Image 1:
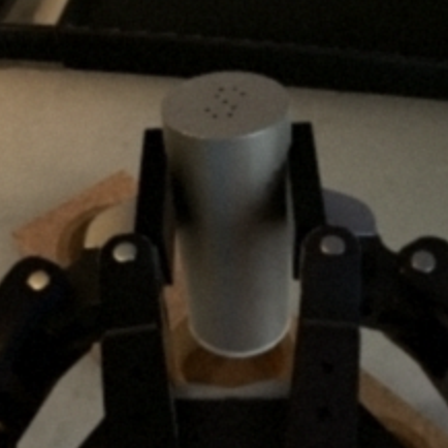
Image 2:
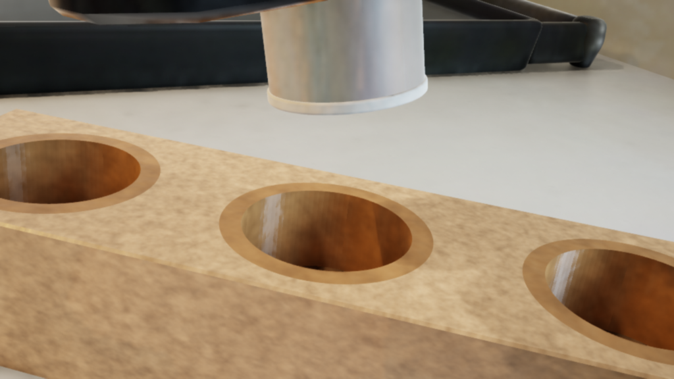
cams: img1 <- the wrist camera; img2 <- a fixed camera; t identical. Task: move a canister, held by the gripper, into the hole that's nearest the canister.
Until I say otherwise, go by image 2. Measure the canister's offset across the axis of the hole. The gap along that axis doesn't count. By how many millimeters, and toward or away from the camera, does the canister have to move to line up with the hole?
2.1 mm away from the camera.
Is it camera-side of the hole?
Yes.
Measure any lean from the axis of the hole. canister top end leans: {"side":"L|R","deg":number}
{"side":"L","deg":11}
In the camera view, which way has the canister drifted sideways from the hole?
To the right
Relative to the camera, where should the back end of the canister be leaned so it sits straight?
Toward the camera
